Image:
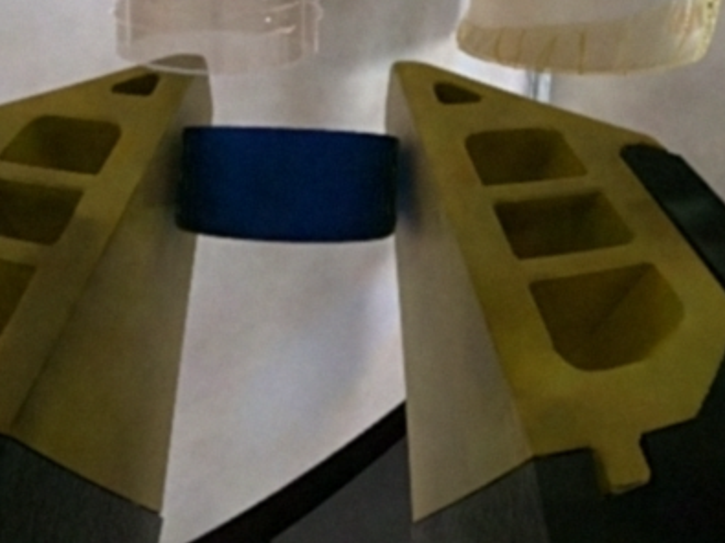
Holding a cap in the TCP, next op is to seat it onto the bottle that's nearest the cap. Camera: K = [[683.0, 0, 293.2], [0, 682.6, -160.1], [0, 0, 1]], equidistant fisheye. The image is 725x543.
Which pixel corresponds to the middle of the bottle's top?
(216, 50)
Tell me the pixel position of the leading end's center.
(286, 137)
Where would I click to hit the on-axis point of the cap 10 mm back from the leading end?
(283, 215)
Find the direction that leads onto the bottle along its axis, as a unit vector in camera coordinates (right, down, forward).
[0.03, -1.00, 0.08]
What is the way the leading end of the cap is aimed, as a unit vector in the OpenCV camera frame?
[0.04, -0.87, 0.50]
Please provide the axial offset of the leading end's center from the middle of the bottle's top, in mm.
11 mm
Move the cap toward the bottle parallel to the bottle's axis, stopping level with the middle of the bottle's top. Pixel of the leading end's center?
(289, 54)
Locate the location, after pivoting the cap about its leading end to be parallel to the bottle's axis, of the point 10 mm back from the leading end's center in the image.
(284, 207)
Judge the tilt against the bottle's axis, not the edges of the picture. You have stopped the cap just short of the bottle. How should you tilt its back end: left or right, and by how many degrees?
Right, 2°
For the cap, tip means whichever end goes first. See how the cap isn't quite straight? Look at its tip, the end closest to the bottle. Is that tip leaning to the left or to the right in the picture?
Right
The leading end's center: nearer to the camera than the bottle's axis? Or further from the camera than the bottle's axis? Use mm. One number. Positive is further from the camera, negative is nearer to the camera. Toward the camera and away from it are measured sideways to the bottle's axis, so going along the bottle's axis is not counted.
-1
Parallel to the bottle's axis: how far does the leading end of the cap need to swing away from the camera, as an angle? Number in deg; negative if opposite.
-25
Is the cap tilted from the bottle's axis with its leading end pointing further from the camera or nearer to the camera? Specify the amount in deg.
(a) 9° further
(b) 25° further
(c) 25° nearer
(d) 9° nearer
b
